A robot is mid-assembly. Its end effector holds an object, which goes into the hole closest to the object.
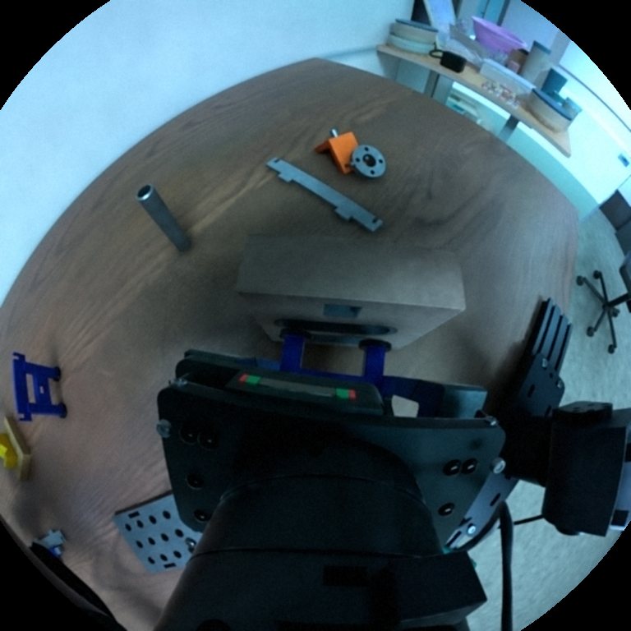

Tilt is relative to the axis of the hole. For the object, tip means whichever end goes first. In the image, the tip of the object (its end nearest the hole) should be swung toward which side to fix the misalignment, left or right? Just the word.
left
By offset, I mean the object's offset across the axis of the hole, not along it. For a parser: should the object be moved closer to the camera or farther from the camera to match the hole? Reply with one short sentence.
It should be moved farther from the camera.
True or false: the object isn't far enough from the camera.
True
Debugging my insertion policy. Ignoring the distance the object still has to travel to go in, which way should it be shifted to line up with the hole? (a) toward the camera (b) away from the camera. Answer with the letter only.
b
